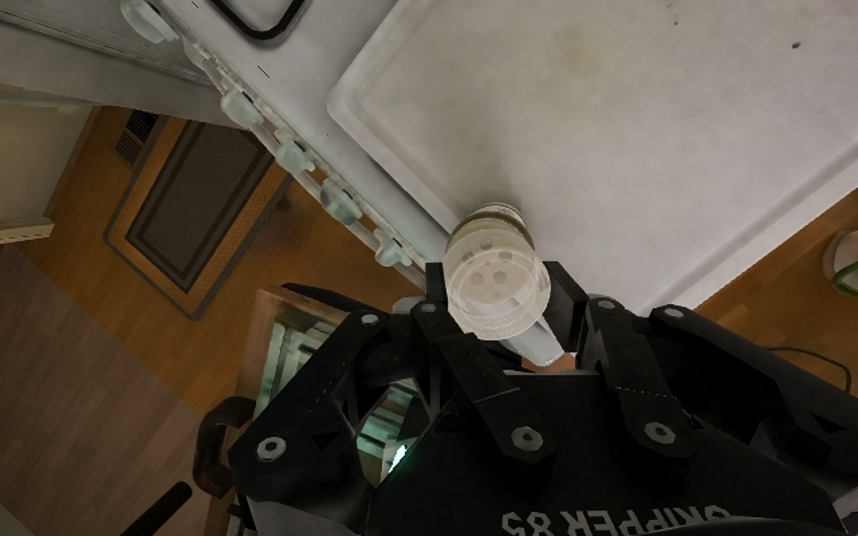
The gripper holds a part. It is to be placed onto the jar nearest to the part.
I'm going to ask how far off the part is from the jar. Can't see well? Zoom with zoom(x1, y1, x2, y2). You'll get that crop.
zoom(420, 160, 620, 360)
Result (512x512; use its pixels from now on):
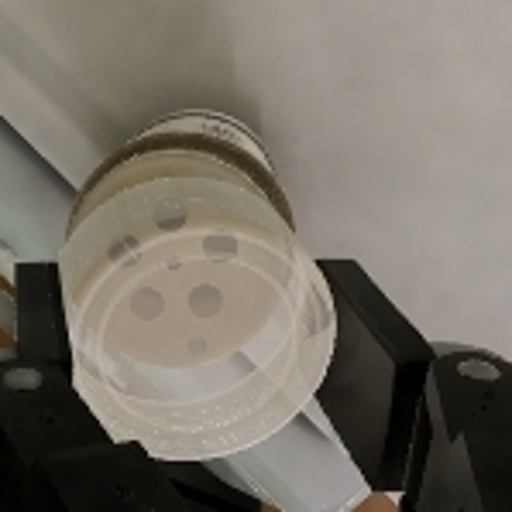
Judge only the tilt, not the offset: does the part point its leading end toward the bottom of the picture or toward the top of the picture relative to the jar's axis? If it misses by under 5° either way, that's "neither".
Up
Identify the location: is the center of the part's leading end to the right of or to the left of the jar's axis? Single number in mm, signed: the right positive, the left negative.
1.1
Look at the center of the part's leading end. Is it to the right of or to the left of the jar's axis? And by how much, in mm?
Right, 1.1 mm
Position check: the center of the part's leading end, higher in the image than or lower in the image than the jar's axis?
Lower
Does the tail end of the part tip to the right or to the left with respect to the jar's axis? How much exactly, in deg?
Right, 13.0°
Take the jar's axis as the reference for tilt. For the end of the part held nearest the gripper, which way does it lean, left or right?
right
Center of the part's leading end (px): (177, 296)
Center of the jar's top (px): (173, 264)
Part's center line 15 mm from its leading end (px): (194, 338)
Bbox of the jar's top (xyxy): [65, 153, 285, 368]
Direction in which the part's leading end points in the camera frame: [-0.04, -0.42, 0.91]
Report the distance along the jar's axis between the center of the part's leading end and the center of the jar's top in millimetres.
Hard to tell from nearly end-on: probably 5 to 24 mm. A look from the side would settle it.
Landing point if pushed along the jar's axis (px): (178, 287)
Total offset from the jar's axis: 4.3 mm
